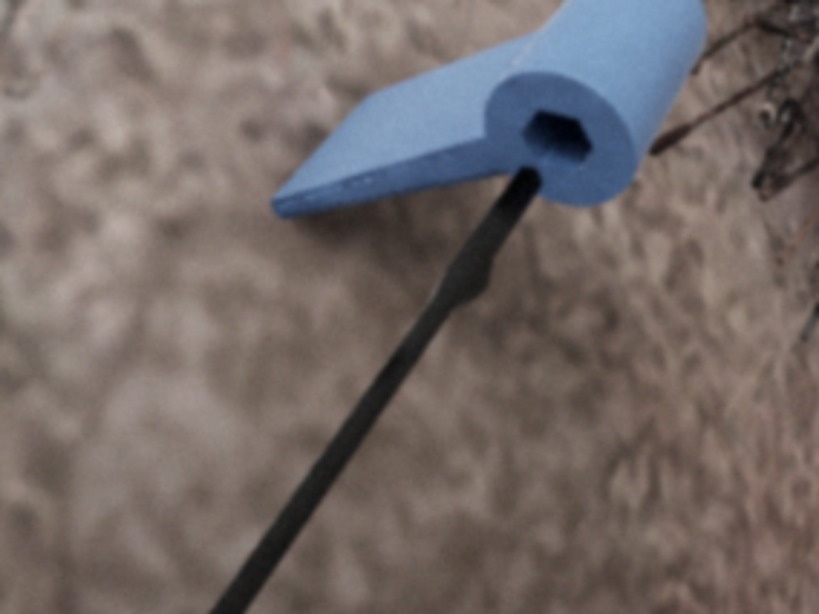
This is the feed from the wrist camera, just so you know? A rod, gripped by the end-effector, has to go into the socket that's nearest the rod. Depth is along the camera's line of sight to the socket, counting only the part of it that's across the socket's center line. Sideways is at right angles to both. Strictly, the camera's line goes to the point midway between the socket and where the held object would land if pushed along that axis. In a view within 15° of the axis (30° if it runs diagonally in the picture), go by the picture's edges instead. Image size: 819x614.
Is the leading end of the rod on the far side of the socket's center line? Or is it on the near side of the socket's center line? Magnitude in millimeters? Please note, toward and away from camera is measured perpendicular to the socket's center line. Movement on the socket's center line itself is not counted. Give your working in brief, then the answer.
Leading end at x=533, y=174, socket at x=557, y=142
Gap along the axis ≈ 2.5 mm
Pushed straight in, it lands at x=541, y=162
Its miss has a component of 25.8 px to the far side
Scale that way ≈ 5.78 px/mm
Offset = 25.8 / 5.78 = 4.5 mm
So: Far side, 4.5 mm
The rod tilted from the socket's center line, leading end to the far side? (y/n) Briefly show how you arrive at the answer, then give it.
Leading end at x=533, y=174
50 mm back along its center line: x=314, y=484
If it were straight, that would be at x=315, y=501
The difference has a component of 12.0 px to the near side
At about 3.66 px/mm, that's 12.0 / 3.66 = 3.3 mm
Its tail end leans asin(3.3 / 50) = 4° that way, so its leading end points to the far side
So: Yes
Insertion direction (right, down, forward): [0.43, -0.67, 0.60]
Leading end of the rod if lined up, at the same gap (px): x=549, y=153
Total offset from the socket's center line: 4.5 mm
